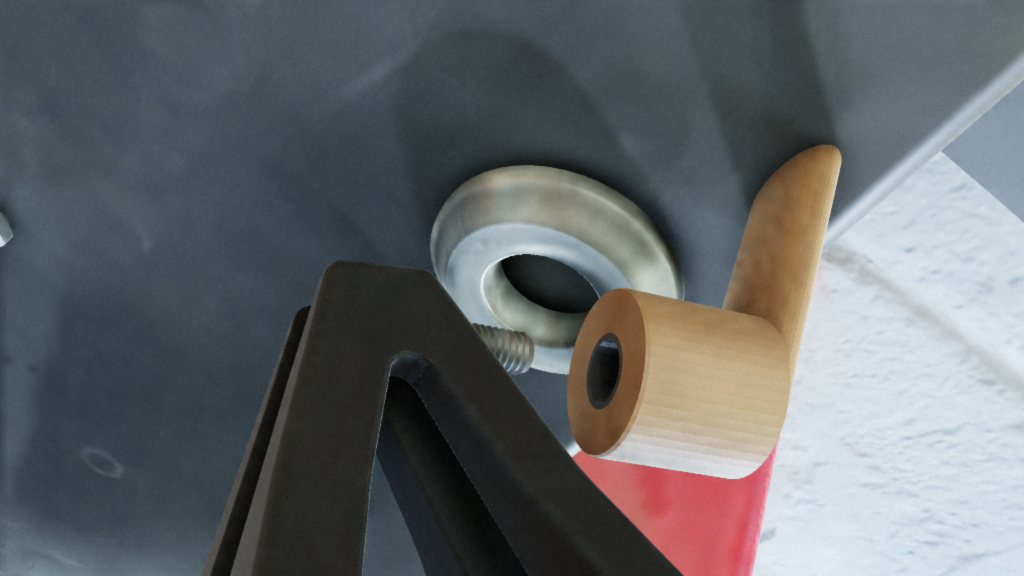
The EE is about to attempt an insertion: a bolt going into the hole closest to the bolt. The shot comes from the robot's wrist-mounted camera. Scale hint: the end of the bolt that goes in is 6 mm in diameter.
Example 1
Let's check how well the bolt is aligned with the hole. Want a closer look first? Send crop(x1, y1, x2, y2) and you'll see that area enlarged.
crop(450, 290, 650, 490)
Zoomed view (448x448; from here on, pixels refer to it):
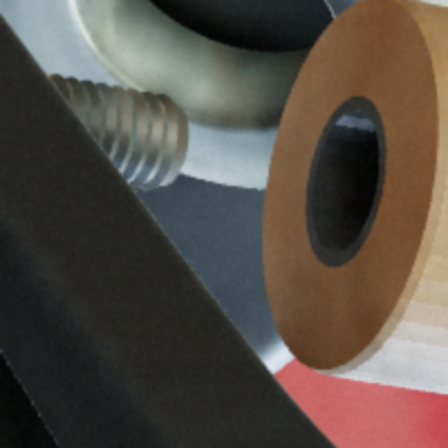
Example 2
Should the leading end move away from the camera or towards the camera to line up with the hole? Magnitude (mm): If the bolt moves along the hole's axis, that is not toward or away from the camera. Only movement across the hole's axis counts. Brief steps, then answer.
Leading end at [170, 145], hole at [344, 181]
Gap along the axis ≈ 8.3 mm
Pushed straight in, it lands at [292, 168]
Its miss has a component of 54.2 px away from the camera
Scale that way ≈ 7.02 px/mm
Offset = 54.2 / 7.02 = 7.7 mm
Answer: towards, 7.7 mm
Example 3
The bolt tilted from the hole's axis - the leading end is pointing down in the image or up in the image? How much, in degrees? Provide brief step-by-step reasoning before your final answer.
Leading end at [170, 145]
10 mm back along its center line: [21, 118]
If it were straight, that would be at [16, 116]
The difference has a component of 1.0 px down in the image
At about 16.85 px/mm, that's 1.0 / 16.85 = 0.1 mm
Its rear end leans asin(0.1 / 10) = 1° that way, so its leading end points up in the image
Answer: up, 1 deg
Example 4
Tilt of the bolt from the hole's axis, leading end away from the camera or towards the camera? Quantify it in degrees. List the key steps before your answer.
Leading end at [170, 145]
10 mm back along its center line: [21, 118]
If it were straight, that would be at [16, 116]
The difference has a component of 4.6 px towards the camera
At about 5.31 px/mm, that's 4.6 / 5.31 = 0.9 mm
Its rear end leans asin(0.9 / 10) = 5° that way, so its leading end points away from the camera
Answer: away, 5 deg
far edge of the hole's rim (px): [314, 175]
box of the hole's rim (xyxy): [311, 110, 379, 253]
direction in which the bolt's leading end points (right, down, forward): [0.88, 0.19, 0.43]
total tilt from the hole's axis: 5 deg
